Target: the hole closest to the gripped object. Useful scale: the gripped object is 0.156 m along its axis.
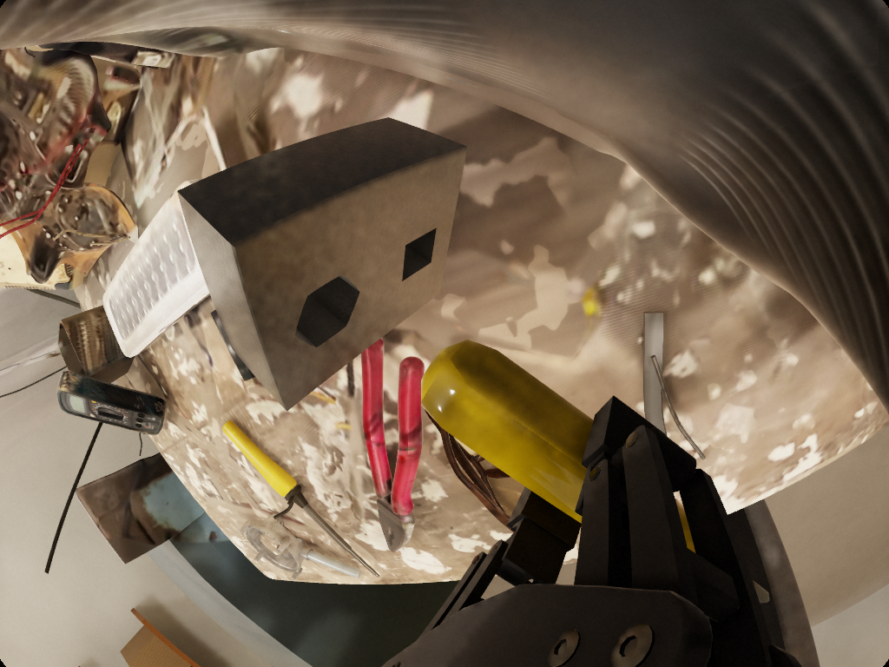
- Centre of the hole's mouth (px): [328, 312]
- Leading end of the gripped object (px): [434, 364]
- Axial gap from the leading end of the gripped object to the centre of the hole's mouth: 41.5 mm
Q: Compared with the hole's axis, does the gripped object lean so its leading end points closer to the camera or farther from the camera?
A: Closer
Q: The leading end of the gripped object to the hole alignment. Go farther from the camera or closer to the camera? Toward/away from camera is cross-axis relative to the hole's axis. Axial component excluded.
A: Farther
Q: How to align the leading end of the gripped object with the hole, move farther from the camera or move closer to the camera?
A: Farther
